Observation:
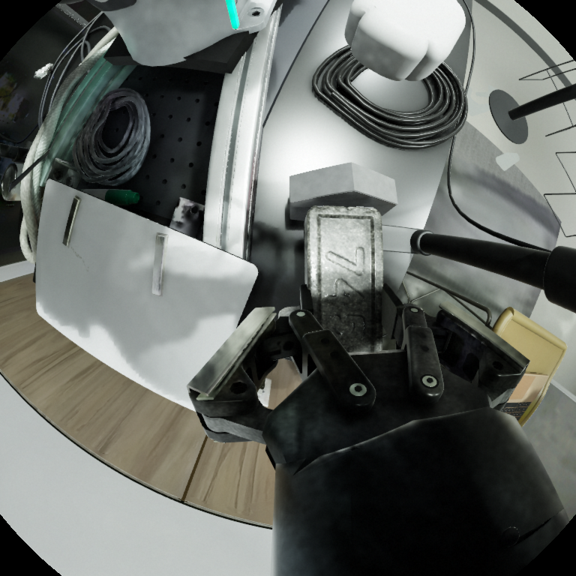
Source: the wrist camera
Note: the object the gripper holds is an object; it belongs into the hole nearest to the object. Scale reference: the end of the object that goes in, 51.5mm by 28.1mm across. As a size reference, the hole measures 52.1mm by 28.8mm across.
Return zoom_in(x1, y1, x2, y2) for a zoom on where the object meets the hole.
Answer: zoom_in(230, 80, 490, 340)
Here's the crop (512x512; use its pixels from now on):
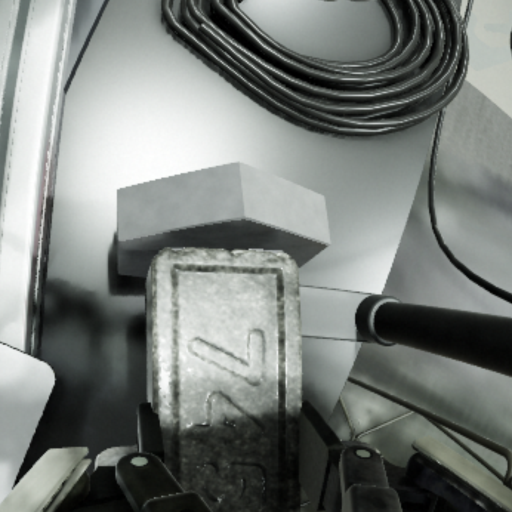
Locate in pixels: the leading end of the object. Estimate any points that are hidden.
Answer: (217, 256)
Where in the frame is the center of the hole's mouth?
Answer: (217, 259)
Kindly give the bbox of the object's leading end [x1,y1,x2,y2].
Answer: [153, 243, 288, 267]
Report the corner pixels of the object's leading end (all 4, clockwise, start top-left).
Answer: (158, 243), (288, 247), (265, 267), (153, 265)
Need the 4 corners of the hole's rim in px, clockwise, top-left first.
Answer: (158, 248), (286, 250), (266, 269), (153, 268)
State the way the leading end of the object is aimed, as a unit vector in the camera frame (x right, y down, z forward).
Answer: [-0.02, -1.00, -0.02]
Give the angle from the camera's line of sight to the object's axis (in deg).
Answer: 74 degrees
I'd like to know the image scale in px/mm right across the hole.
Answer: 2.4
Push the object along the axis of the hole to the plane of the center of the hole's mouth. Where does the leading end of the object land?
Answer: (216, 234)
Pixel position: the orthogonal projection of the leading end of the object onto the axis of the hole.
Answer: (218, 278)
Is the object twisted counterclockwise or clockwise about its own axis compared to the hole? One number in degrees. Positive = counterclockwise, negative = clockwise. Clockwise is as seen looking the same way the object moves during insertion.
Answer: 0
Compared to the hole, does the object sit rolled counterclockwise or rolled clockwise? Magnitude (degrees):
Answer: 0 degrees
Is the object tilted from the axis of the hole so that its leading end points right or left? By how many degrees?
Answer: right, 1 degree
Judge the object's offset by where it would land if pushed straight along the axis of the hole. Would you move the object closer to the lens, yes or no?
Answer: No
